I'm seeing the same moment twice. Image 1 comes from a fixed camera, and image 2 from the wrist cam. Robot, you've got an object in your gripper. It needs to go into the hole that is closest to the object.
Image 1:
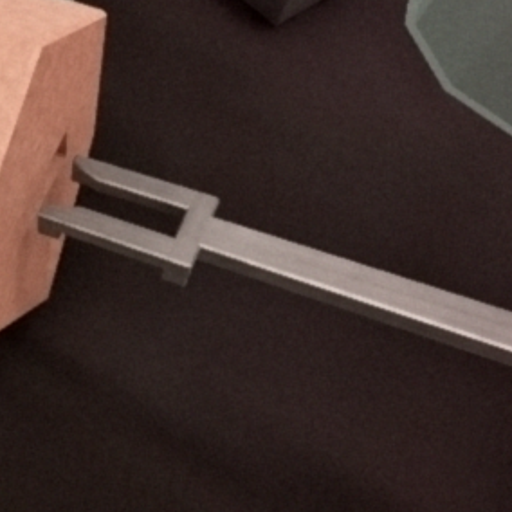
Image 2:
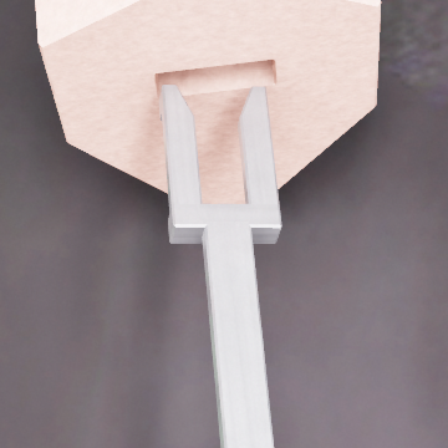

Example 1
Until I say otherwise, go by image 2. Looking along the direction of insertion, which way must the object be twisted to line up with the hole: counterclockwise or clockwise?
counterclockwise
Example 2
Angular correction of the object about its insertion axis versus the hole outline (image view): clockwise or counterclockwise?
counterclockwise
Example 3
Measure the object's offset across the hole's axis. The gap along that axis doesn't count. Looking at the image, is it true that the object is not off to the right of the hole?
Yes
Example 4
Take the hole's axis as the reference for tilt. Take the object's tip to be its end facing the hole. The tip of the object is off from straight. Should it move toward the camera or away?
toward
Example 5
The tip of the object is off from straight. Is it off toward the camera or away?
away
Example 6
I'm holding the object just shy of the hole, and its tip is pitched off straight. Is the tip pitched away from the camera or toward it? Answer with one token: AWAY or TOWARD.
AWAY
